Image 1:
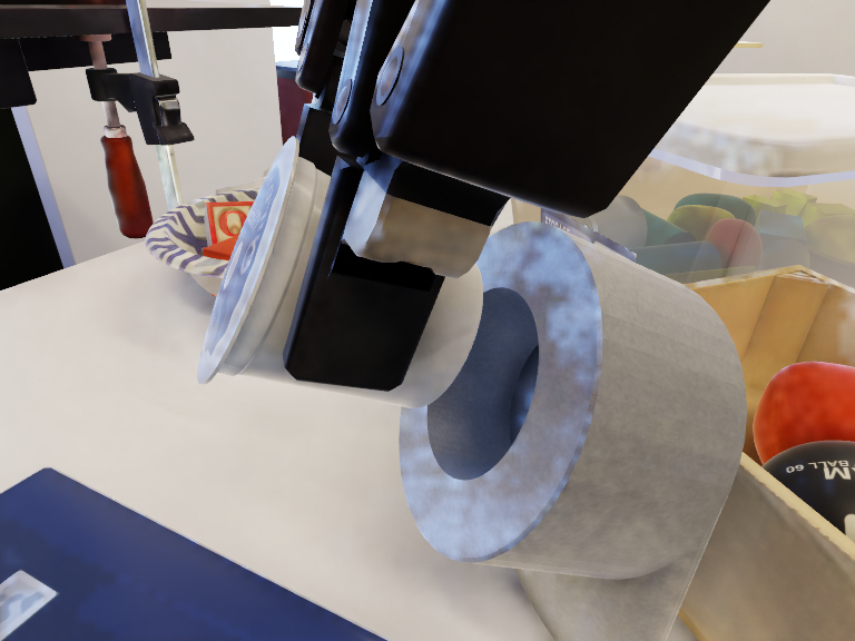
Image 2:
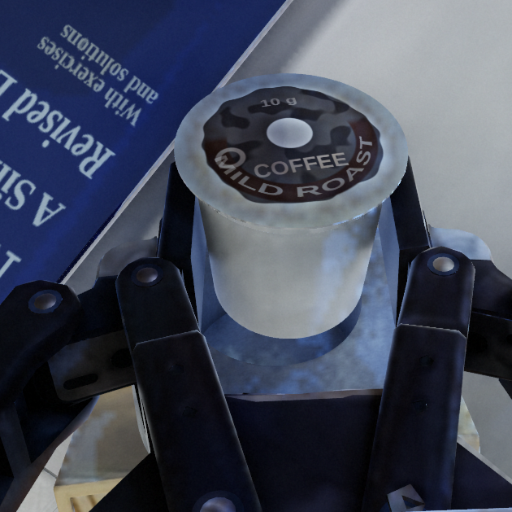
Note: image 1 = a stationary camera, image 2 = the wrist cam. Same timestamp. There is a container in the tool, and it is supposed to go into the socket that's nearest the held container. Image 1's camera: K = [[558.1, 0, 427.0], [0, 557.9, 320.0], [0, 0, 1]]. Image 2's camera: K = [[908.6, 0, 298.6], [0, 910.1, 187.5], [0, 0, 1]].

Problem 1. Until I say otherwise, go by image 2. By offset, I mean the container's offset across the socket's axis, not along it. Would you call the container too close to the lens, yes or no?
Yes

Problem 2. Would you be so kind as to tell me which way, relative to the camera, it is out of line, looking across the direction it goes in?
Toward the camera

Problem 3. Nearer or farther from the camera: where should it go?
farther

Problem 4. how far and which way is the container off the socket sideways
3.5 mm right

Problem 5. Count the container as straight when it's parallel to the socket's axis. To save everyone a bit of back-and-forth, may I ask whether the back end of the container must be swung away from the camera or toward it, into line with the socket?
Away
